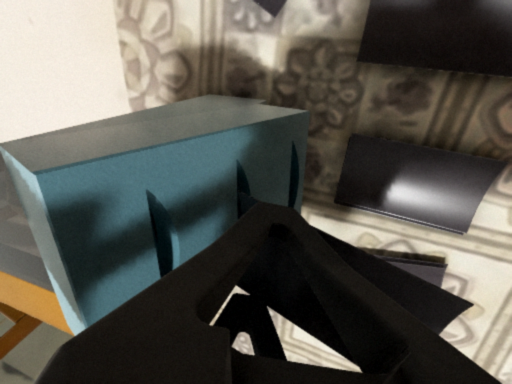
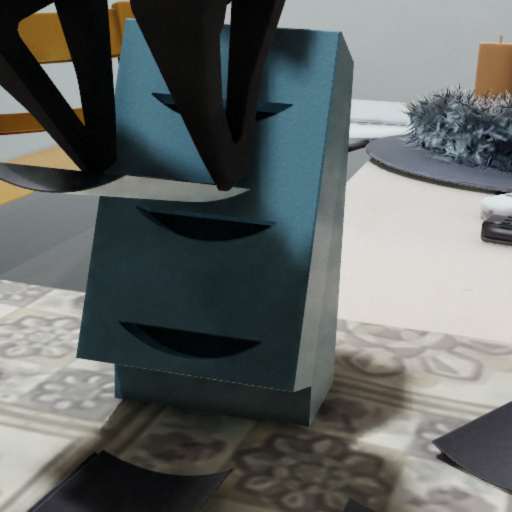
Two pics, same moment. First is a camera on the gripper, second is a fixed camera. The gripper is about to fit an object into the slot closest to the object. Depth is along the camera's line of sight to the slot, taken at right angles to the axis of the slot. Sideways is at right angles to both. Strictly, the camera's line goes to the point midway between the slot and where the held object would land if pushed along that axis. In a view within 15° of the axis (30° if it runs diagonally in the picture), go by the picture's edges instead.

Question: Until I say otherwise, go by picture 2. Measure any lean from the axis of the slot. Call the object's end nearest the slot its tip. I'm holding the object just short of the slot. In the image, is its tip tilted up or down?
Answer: Up
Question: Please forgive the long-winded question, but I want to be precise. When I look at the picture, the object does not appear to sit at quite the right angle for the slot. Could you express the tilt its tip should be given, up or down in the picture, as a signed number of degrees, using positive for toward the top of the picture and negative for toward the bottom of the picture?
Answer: -10°
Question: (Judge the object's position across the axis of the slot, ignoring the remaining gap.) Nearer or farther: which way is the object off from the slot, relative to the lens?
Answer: Farther
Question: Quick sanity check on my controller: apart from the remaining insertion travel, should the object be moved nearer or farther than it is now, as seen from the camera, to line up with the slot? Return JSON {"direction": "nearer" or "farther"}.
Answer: {"direction": "nearer"}
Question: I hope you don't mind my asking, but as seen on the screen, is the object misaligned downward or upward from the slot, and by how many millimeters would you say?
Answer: Upward, 8.7 mm
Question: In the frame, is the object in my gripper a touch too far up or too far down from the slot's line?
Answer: up
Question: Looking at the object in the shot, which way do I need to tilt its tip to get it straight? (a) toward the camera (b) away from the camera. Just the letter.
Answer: b
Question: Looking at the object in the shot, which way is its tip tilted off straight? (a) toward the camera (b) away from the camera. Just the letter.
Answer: a
